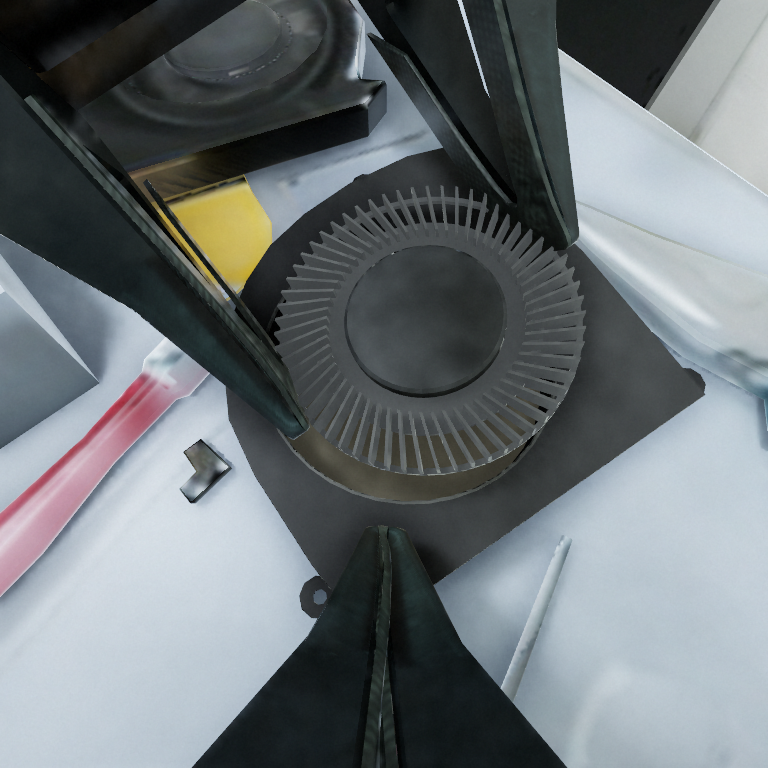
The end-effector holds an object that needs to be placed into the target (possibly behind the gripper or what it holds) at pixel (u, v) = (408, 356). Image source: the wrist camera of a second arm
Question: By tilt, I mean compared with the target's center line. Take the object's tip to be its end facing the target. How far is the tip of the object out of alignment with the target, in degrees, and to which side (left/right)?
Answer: 8 degrees, right
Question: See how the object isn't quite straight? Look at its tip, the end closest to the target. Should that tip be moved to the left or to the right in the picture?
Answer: Left
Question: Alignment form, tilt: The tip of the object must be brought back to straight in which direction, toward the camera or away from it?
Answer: The tip must be brought back 5° toward the camera.
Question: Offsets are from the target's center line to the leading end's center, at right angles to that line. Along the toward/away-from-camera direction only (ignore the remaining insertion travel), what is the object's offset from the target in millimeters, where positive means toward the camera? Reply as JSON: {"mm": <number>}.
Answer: {"mm": -3}
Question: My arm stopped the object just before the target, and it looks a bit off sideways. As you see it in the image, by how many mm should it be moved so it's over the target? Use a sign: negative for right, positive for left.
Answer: +3 mm
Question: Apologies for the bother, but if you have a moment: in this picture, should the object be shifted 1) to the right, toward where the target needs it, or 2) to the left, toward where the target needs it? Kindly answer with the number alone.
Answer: 2
